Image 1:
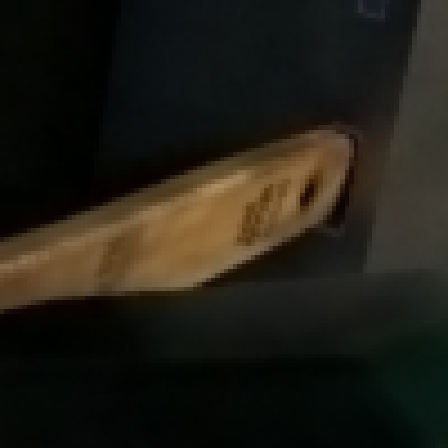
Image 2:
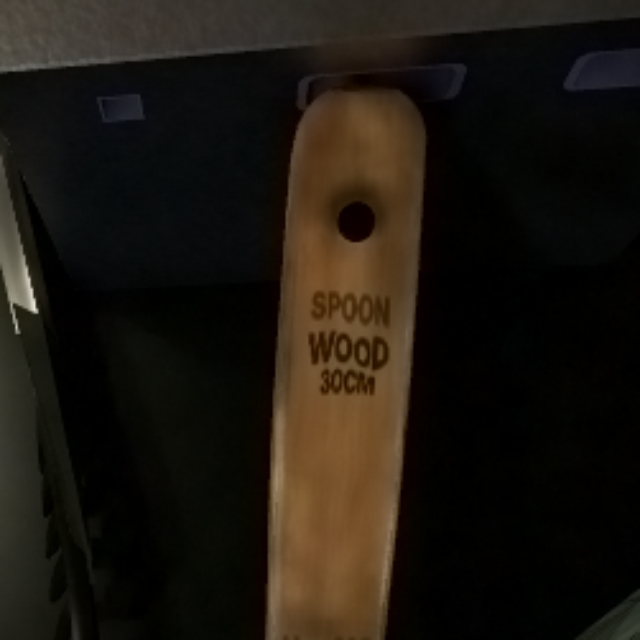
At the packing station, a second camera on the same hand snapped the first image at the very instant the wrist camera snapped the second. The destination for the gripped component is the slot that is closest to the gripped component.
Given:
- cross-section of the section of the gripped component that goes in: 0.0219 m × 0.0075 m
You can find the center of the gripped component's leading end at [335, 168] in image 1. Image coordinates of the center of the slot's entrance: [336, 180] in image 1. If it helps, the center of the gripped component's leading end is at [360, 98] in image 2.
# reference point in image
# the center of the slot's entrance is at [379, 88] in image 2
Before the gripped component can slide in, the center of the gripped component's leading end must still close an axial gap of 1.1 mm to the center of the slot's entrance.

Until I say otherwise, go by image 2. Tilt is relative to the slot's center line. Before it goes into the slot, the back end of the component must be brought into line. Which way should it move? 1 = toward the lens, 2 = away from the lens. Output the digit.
2

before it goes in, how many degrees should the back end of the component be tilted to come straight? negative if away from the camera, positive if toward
-12°
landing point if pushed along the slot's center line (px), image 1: [338, 168]

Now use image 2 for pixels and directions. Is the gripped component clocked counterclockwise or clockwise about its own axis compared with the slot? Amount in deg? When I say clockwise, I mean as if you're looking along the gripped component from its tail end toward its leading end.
clockwise, 6°

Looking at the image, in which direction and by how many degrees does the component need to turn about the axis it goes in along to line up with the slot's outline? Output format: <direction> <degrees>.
counterclockwise 6
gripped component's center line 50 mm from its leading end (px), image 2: [339, 415]
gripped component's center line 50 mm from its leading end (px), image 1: [221, 217]
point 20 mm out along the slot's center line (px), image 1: [279, 193]
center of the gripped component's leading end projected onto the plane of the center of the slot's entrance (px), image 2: [361, 90]
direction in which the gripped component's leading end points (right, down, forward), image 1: [0.36, -0.09, 0.93]
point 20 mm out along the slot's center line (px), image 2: [368, 232]

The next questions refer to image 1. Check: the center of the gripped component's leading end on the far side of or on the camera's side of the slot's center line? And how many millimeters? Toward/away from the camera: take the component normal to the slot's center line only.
camera's side, 1.2 mm

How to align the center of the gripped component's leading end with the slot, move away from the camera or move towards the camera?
away
